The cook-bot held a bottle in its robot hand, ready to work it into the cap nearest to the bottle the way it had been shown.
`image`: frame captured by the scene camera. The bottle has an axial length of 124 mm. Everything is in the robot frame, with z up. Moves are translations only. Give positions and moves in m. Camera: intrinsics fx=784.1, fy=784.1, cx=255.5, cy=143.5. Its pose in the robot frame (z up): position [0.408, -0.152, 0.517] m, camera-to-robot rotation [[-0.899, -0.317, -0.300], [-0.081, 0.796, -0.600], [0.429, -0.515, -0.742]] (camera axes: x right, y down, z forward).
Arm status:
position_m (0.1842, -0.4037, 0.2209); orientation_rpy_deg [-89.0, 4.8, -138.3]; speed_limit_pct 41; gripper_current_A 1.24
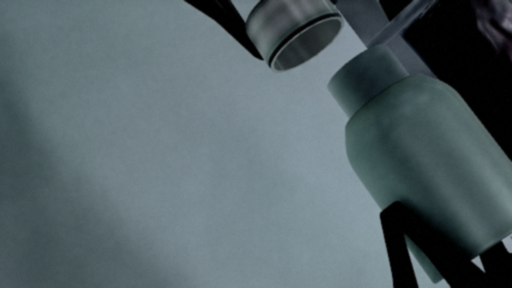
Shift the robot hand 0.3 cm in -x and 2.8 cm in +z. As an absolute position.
(0.1812, -0.4037, 0.2489)
